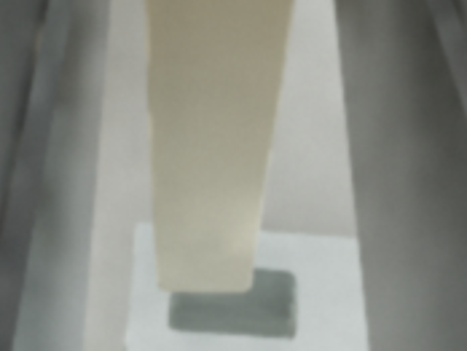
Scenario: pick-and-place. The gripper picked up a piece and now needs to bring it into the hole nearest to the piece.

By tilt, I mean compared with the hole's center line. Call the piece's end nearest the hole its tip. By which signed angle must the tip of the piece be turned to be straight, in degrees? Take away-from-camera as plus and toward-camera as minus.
-1.8°

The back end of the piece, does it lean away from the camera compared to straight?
No

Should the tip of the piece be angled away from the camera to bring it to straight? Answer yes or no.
no

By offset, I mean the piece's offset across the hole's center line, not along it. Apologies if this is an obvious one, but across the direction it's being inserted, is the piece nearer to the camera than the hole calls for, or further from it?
nearer

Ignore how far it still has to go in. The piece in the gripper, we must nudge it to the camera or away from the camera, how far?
Away from the camera, 4.5 mm.

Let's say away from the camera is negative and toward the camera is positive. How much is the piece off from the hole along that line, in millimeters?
+4.5 mm

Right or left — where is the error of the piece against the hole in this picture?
Left

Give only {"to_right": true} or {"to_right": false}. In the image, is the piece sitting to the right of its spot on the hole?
{"to_right": false}

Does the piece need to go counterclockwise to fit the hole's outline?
No

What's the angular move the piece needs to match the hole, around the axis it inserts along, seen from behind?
4.0 degrees clockwise

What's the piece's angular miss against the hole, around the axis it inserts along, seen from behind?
4.0 degrees counterclockwise
